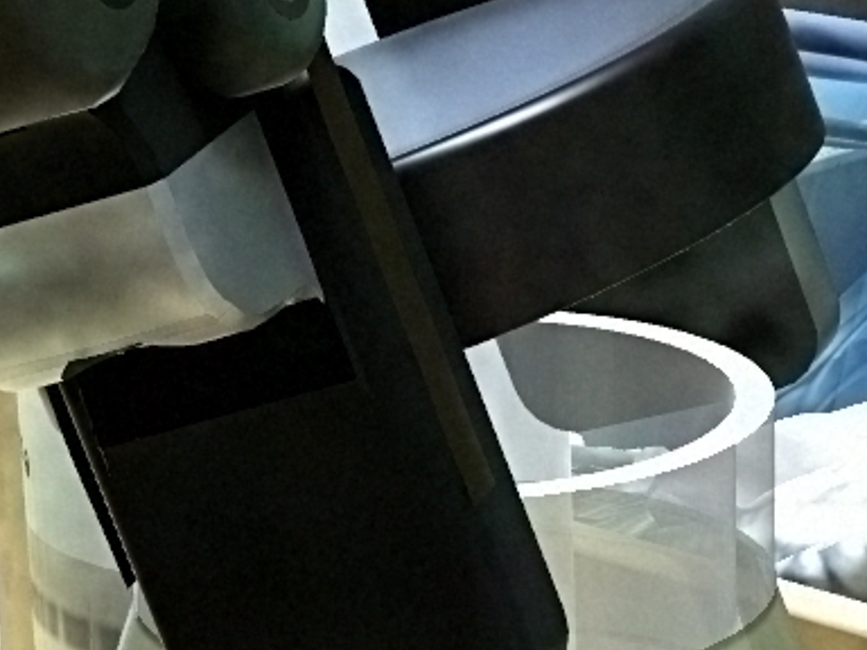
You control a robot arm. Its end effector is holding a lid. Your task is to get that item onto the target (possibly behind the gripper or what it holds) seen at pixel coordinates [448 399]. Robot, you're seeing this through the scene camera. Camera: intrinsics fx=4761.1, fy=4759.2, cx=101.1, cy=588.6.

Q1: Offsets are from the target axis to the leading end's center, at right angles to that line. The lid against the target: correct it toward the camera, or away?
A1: away

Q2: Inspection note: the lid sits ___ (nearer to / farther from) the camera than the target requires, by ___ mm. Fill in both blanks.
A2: Nearer to, 4.5 mm

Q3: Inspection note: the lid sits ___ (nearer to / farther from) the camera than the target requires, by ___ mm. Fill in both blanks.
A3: Nearer to, 4.5 mm

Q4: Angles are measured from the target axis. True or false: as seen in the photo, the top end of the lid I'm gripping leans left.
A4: True

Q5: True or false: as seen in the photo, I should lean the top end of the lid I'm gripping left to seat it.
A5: False

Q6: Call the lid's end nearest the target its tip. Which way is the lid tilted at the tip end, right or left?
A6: Right

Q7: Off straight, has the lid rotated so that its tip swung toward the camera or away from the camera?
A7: Toward the camera

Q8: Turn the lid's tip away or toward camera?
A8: away

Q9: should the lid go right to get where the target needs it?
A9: yes

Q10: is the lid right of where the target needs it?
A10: no
